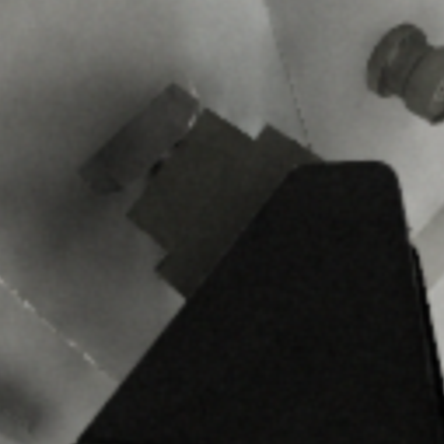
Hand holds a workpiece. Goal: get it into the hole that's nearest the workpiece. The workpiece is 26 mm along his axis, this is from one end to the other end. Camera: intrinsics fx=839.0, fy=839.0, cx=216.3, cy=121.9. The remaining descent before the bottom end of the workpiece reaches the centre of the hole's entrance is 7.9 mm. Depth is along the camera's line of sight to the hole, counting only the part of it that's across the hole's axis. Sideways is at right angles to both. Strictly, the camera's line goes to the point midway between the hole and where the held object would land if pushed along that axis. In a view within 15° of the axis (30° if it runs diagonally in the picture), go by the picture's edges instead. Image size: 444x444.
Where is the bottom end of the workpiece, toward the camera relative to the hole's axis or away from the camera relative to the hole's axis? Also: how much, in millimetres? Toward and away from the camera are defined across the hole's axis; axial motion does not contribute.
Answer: Toward, 0.4 mm

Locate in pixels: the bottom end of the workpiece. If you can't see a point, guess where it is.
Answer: [182, 172]

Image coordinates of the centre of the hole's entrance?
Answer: [145, 141]

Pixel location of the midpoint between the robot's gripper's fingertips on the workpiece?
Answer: [347, 203]

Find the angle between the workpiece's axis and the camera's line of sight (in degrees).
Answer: 52°

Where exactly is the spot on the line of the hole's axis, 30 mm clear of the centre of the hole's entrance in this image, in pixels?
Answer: [312, 278]

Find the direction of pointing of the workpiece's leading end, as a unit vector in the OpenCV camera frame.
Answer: [-0.65, -0.44, 0.62]

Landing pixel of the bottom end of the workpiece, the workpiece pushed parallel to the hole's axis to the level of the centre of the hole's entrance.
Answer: [143, 140]
